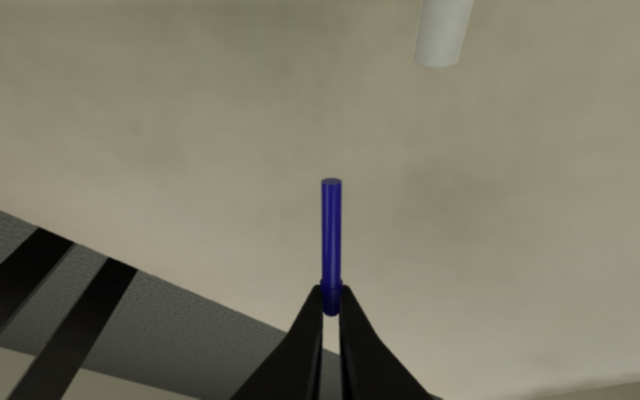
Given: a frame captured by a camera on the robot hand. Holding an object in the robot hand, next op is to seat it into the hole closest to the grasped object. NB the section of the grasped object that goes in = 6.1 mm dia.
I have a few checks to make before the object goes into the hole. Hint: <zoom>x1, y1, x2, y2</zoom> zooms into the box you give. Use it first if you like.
<zoom>160, 0, 510, 350</zoom>
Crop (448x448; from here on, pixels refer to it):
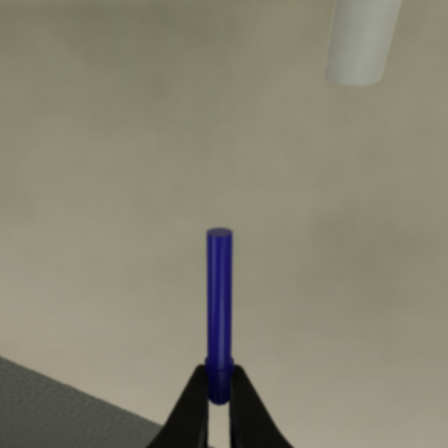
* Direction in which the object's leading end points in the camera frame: [-0.02, -0.92, -0.40]
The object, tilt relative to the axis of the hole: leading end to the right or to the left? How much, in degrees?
Left, 2.1 degrees
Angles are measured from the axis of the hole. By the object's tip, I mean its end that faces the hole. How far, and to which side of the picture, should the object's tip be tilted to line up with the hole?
2.1° to the right
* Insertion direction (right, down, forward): [-0.04, -0.75, -0.66]
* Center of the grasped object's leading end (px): (219, 232)
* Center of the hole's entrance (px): (351, 76)
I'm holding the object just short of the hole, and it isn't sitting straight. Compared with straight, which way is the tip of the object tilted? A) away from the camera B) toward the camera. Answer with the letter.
A
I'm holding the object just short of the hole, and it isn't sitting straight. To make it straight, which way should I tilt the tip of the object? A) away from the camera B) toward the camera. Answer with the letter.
B
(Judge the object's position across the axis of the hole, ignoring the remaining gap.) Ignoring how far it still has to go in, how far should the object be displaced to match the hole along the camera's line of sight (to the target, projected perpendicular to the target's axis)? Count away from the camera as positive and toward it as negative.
-4.0 mm
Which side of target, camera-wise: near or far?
Far.
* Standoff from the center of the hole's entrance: 34.1 mm
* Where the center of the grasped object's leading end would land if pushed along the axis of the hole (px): (217, 68)
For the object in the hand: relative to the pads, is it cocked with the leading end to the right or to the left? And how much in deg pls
Left, 0.5 degrees
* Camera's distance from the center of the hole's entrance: 6.4 cm
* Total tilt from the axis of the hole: 18.0 degrees
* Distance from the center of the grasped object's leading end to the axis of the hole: 21.1 mm
